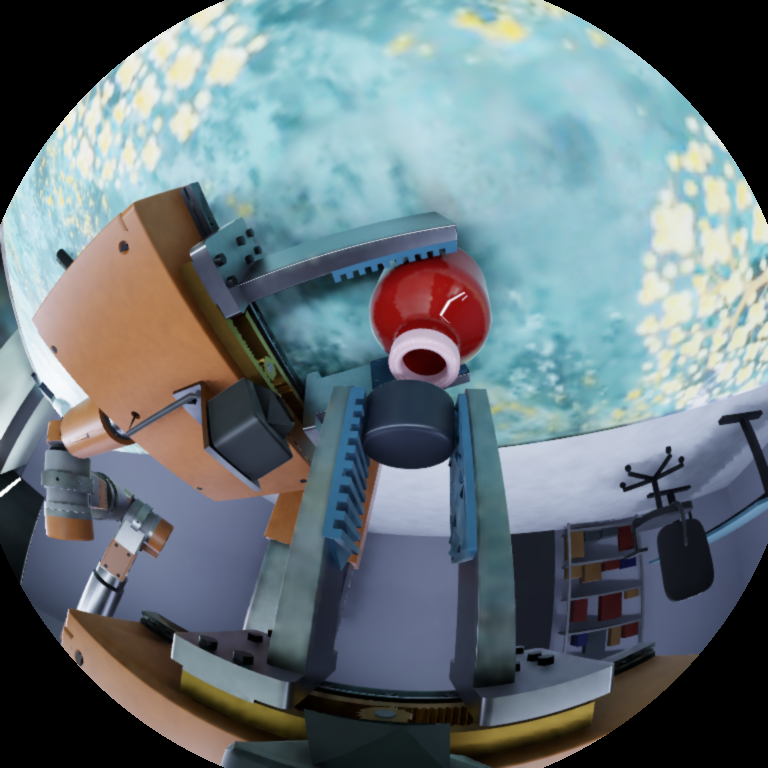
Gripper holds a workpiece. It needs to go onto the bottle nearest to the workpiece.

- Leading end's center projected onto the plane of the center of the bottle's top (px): [414, 380]
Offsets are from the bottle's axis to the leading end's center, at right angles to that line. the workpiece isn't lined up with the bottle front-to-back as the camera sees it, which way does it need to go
forward, toward the camera
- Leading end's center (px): [409, 408]
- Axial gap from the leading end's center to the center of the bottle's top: 11.2 mm
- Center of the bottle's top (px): [423, 368]
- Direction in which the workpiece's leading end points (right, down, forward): [0.09, -0.76, 0.65]
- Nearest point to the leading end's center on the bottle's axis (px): [418, 397]
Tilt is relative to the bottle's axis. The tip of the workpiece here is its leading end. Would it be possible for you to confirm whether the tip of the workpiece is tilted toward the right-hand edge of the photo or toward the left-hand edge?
It is tilted toward the left-hand edge.
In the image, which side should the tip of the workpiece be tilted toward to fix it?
Right
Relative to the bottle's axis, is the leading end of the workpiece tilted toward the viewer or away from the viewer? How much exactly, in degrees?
1 degree toward
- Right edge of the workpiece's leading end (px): [453, 411]
